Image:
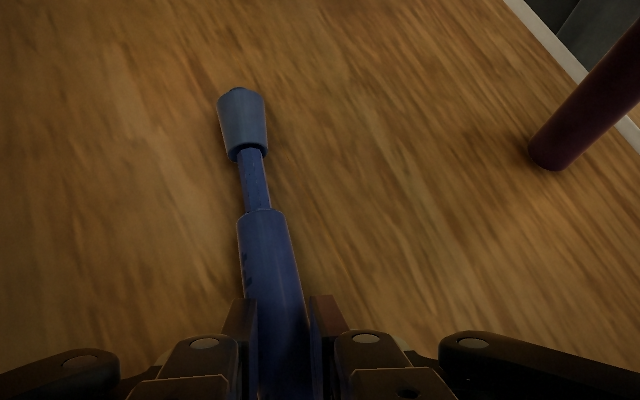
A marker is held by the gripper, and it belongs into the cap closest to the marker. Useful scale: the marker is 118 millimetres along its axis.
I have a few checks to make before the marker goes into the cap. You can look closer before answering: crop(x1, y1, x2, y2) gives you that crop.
crop(180, 120, 300, 240)
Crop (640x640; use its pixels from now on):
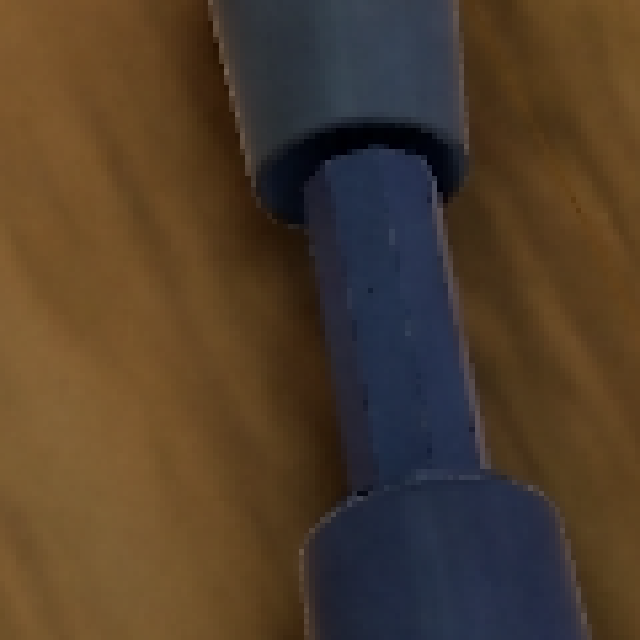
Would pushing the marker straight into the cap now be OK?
Yes. It's lined up and straight, so guide it straight in.
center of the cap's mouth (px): (363, 180)
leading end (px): (370, 185)
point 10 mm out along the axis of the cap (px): (383, 305)
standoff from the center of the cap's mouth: 1 mm
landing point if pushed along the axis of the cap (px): (367, 166)
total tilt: 1 deg
